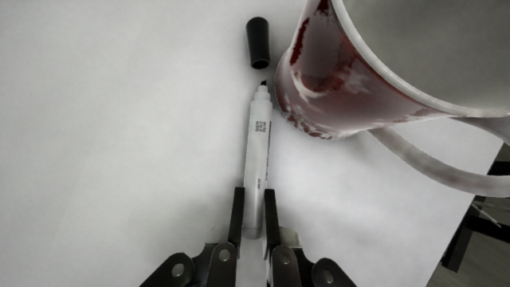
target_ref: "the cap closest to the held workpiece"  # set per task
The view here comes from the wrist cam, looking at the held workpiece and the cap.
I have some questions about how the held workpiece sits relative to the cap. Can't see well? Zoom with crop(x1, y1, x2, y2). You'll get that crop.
crop(200, 40, 300, 140)
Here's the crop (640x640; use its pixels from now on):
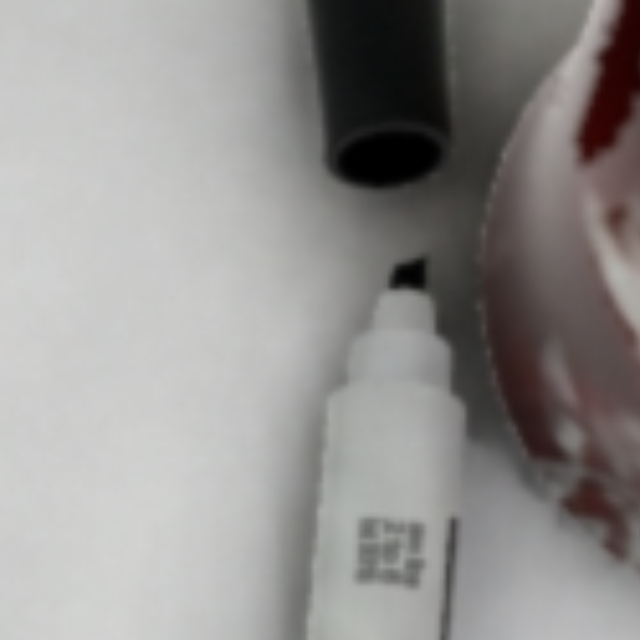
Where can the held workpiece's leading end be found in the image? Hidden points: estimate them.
(413, 259)
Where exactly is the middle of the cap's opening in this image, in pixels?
(389, 157)
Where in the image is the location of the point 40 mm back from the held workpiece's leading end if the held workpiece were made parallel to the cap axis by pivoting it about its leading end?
(438, 577)
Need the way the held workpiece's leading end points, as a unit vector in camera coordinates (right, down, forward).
[0.08, -0.99, 0.13]
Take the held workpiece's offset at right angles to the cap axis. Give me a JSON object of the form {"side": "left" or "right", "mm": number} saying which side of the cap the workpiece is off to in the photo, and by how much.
{"side": "right", "mm": 2}
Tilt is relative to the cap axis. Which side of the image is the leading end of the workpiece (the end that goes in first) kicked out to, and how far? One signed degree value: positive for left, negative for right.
-8°
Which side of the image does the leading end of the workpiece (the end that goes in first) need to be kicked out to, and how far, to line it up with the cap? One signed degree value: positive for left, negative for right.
8°
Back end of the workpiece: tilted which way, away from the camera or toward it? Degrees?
Toward the camera, 6°
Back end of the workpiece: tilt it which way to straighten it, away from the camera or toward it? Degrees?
Away from the camera, 6°
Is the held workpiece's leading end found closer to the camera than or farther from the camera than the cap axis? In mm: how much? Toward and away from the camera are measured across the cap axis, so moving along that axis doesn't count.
closer, 1 mm
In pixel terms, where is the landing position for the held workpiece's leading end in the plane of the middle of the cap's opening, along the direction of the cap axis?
(405, 150)
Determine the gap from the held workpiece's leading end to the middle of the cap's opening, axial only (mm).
14 mm
